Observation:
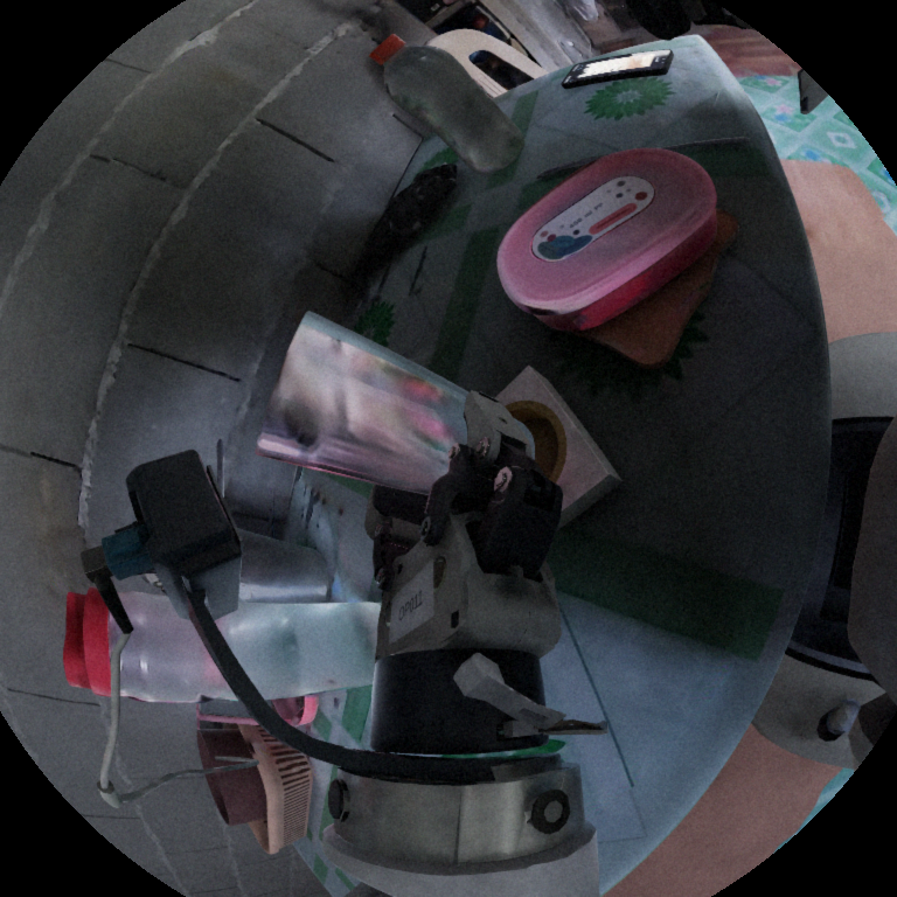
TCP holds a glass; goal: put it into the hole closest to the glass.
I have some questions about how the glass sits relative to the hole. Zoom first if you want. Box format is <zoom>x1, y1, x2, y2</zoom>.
<zoom>150, 210, 660, 720</zoom>
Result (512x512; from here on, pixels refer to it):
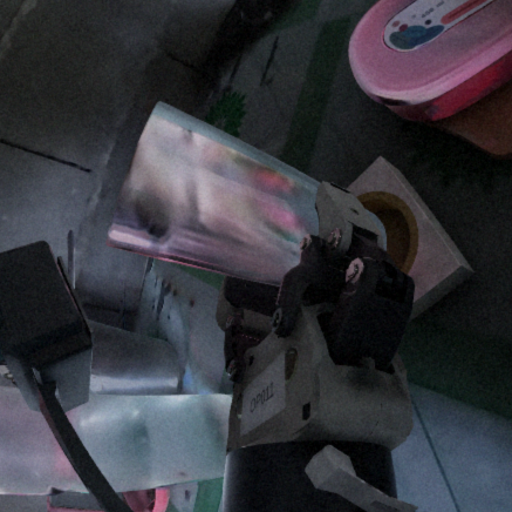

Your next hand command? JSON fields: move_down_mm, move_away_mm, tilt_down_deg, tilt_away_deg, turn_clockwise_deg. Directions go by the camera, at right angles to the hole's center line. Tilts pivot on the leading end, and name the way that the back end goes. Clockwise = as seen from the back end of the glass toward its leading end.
{"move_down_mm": -9.1, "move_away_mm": 3.8, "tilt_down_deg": 1, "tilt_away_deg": -18, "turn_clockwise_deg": 0}

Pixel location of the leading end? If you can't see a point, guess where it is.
[357, 255]

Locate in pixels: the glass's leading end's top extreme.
[372, 215]

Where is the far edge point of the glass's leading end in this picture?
[335, 247]

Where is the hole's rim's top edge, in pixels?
[383, 200]

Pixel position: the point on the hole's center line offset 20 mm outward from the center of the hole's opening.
[350, 236]

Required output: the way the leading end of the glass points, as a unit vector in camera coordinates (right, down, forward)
[0.84, 0.30, 0.46]

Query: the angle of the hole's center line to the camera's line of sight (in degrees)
35

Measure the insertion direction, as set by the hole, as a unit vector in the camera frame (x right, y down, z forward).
[0.67, 0.22, 0.71]

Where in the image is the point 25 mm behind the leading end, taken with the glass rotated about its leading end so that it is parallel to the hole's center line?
[331, 247]

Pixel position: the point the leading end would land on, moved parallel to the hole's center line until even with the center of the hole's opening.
[368, 259]
